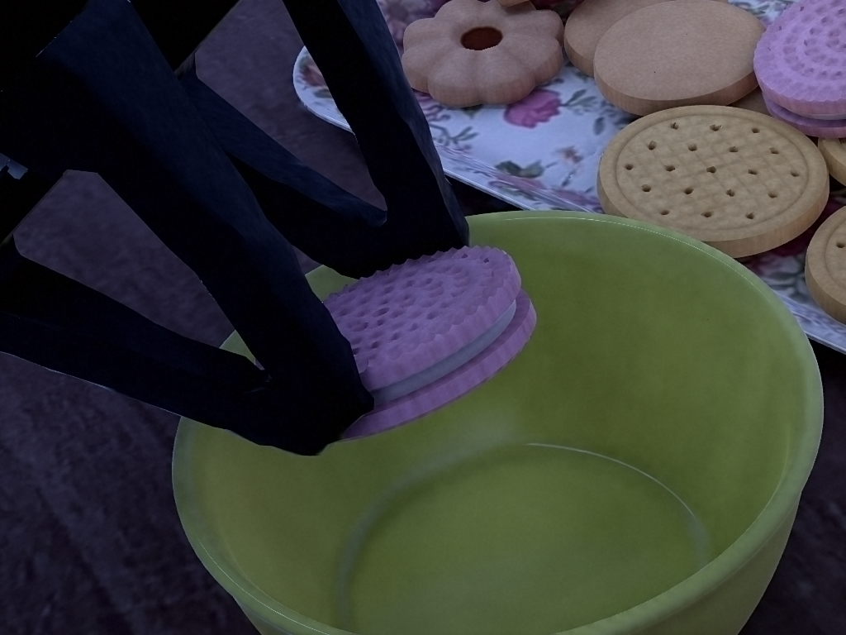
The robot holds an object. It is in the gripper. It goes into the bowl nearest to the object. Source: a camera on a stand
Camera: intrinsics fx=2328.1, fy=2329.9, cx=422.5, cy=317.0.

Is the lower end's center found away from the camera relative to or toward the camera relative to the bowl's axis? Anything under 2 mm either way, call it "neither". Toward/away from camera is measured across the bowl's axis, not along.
Toward

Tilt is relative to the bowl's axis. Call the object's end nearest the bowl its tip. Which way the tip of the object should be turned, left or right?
It should be turned to the left.

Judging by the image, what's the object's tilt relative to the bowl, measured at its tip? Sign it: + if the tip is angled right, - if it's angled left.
12°

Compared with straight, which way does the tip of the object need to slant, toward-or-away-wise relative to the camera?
Away from the camera

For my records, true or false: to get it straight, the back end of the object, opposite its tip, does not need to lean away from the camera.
True
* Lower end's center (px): (407, 371)
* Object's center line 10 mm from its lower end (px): (384, 320)
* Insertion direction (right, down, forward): [0.16, 0.76, 0.63]
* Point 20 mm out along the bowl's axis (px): (475, 323)
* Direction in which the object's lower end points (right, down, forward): [0.39, 0.87, 0.31]
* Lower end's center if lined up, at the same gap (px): (472, 307)
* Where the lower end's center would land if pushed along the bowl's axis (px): (429, 473)
